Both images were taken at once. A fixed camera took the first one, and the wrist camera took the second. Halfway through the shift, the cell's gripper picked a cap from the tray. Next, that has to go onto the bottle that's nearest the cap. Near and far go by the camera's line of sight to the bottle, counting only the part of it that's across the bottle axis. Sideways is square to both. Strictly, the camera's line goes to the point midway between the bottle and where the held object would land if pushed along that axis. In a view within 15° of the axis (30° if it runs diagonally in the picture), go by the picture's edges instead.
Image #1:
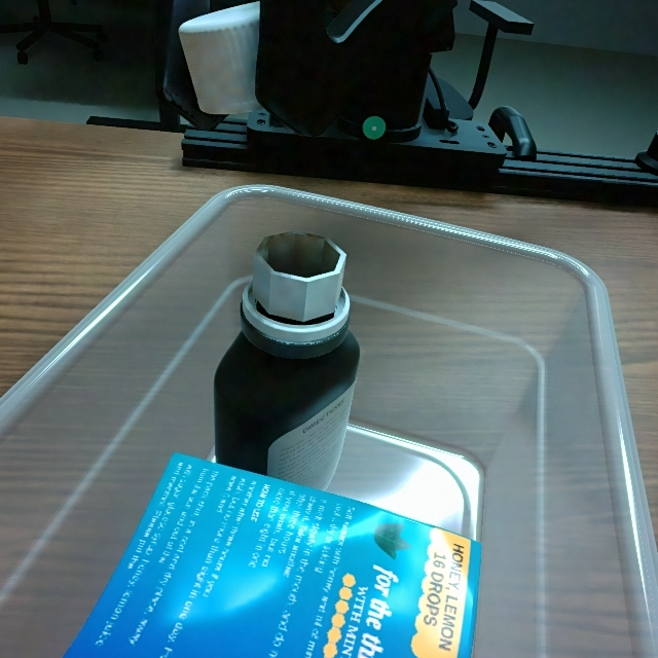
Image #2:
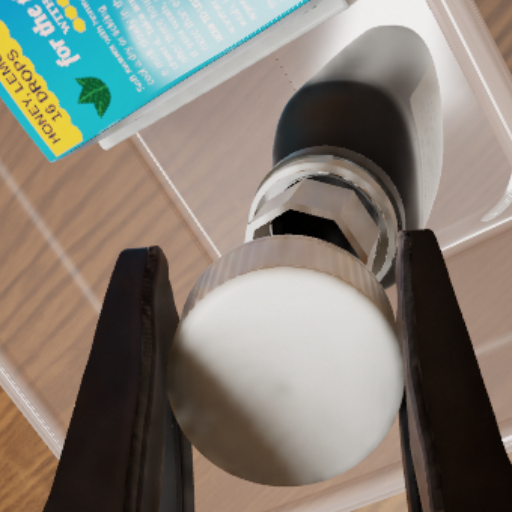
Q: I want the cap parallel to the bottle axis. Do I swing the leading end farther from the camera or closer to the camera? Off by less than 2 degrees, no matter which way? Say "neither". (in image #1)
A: Farther
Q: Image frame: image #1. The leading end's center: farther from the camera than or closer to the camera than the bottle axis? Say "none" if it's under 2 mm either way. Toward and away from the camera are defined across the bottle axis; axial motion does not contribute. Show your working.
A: Image #1: leading end at (266, 92), bottle at (300, 254)
Image #2: leading end at (288, 339), bottle at (303, 264)
Let g be the gap along the axis, d the offset away from image #1's camera, and s the offset to the right in image #1
s ≈ -10.5 mm
In image #1 it looks 33.8 mm out along the axis: 0.85 g + 0.53 d + 0.02 s = 33.8
In image #2 it looks 3.6 mm across the axis (right is positive): 0.98 d - 0.21 s = 3.6
Solving: g = 39.1 mm, d = 1.4 mm
Answer: none
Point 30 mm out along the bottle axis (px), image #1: (311, 141)
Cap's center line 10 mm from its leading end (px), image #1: (254, 41)
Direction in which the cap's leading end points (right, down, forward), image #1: [0.18, 0.80, 0.57]
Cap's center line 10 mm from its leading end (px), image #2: (287, 365)
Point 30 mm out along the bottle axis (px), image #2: (254, 344)
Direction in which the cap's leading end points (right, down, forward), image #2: [-0.07, -0.29, 0.96]
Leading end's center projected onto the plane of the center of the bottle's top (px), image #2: (346, 232)
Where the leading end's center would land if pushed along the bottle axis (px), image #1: (260, 248)
